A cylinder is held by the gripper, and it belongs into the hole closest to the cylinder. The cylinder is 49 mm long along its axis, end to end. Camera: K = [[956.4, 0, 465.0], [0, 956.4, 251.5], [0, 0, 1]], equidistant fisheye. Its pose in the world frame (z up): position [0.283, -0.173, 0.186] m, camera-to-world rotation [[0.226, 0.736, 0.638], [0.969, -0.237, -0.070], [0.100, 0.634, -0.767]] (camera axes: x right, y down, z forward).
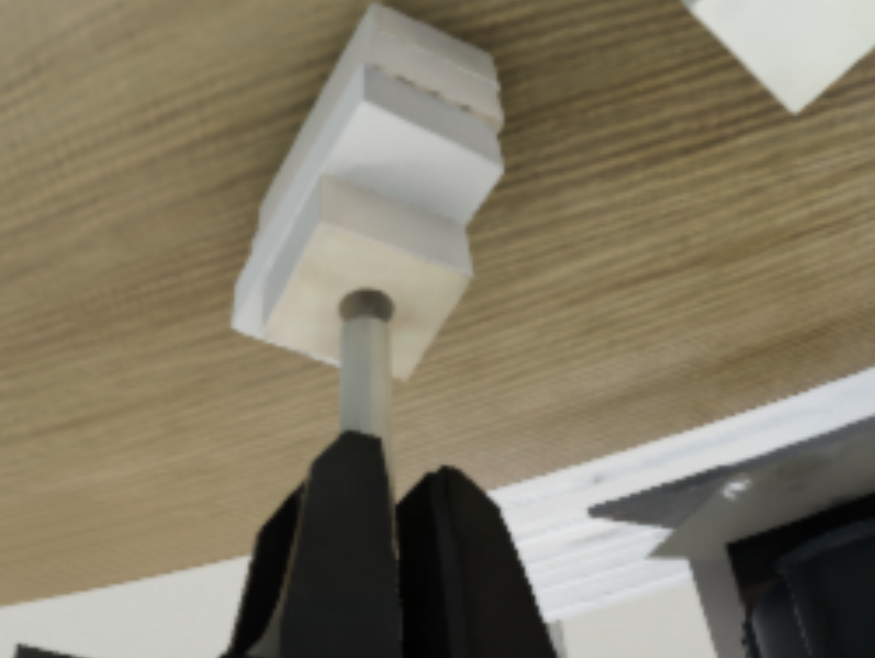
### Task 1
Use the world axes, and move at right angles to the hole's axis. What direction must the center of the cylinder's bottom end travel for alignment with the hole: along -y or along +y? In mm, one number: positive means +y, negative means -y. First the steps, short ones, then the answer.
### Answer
Move right ≈ 0.3 mm, along [0.27, 0.96, 0.00]
Move farther from the camera ≈ -1.7 mm, along [0.96, -0.27, 0.00]
y: 0.3 × 0.96 + -1.7 × -0.27 = 0.7 mm
Answer: 0.7
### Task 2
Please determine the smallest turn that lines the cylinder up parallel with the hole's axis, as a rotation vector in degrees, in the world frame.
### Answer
[-3, -6, 0]
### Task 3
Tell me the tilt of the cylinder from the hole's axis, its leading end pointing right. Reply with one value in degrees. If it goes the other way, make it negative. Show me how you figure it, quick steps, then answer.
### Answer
Leading end at [365, 332]
20 mm back along its center line: [366, 426]
If it were straight, that would be at [368, 418]
The difference has a component of 2.9 px left
At about 6.15 px/mm, that's 2.9 / 6.15 = 0.5 mm
Its rear end leans asin(0.5 / 20) = 1° that way, so its leading end points right
Answer: 1
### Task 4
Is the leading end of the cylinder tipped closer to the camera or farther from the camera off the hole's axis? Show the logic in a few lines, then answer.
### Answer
If it were straight, the cylinder would be seen about 44° from end-on
It's seen about 51° from end-on
Its rear end leans 51 - 44 = 7° farther from the camera, so its leading end points closer to the camera
Answer: Closer
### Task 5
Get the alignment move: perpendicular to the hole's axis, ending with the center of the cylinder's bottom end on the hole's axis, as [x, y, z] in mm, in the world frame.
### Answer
[-1.6, 0.7, 0.0]
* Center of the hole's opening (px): [366, 309]
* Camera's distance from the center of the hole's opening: 17.1 cm
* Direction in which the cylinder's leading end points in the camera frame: [-0.07, -0.72, 0.69]
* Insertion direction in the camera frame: [-0.10, -0.63, 0.77]
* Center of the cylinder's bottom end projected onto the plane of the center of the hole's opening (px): [364, 316]
